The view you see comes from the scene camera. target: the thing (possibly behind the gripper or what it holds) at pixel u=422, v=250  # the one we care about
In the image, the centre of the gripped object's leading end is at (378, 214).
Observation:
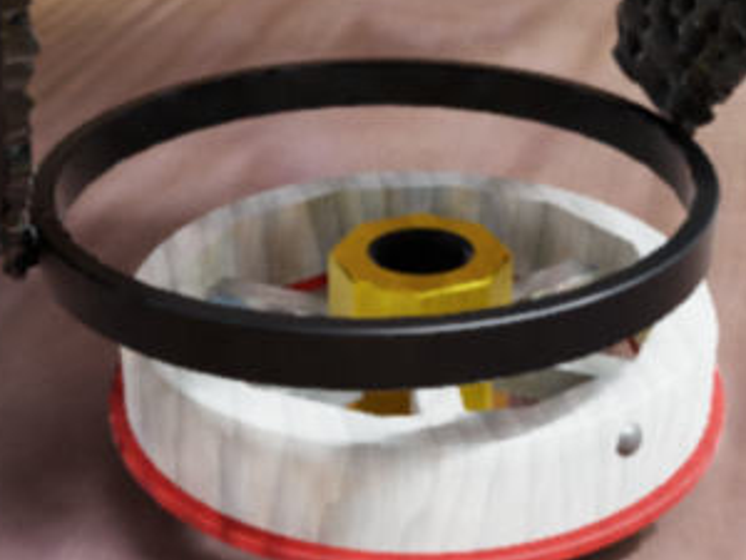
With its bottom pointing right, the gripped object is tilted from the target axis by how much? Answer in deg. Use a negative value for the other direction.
0
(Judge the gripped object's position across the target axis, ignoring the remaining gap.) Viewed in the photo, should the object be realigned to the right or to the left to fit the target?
Right
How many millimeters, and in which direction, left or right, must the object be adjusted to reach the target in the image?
4.8 mm, right
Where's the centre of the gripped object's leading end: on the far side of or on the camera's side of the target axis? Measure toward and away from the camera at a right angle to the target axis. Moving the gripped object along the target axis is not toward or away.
camera's side
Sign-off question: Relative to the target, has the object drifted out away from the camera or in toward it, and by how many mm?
In toward the camera, 1.9 mm
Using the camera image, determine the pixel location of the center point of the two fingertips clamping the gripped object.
(367, 160)
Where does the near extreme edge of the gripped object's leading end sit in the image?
(372, 393)
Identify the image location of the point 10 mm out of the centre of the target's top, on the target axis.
(422, 167)
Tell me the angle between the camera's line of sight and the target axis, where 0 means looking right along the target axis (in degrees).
64°
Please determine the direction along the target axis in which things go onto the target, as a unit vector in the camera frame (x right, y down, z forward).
[-0.02, 0.93, 0.38]
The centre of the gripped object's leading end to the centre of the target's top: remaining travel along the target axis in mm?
5.2 mm
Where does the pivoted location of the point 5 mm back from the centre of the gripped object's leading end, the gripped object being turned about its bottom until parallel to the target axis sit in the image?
(378, 171)
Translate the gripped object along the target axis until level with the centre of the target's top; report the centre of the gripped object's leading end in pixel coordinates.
(379, 258)
